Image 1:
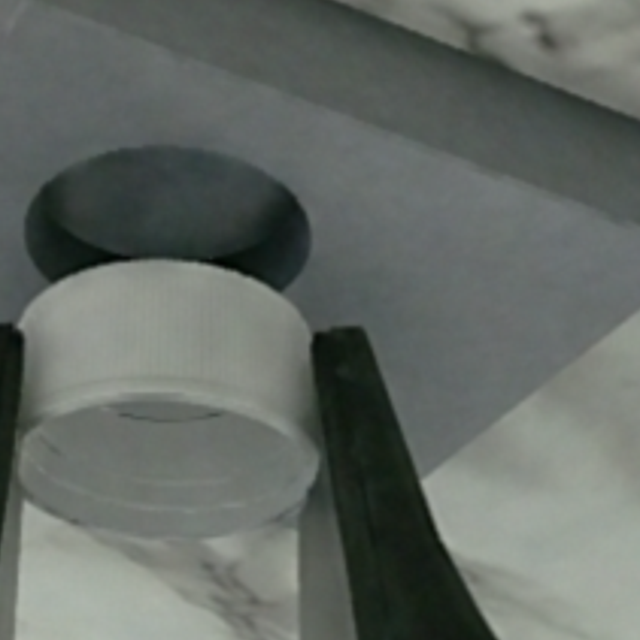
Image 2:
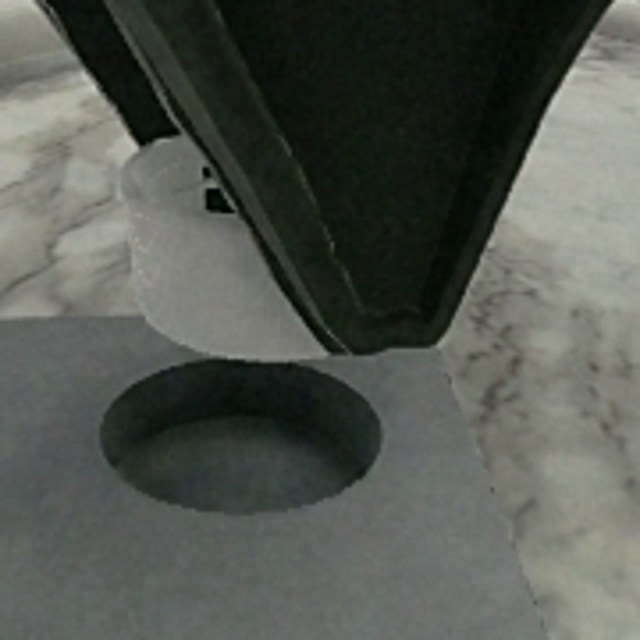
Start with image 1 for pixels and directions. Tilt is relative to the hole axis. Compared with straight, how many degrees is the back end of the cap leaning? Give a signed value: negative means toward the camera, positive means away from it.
+4°
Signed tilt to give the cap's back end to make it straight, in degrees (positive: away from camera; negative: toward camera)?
-4°
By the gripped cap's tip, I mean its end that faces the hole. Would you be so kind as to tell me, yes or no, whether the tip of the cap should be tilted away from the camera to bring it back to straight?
Yes
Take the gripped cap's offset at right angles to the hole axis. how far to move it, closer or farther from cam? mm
farther, 4.3 mm
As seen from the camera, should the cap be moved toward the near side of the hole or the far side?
far
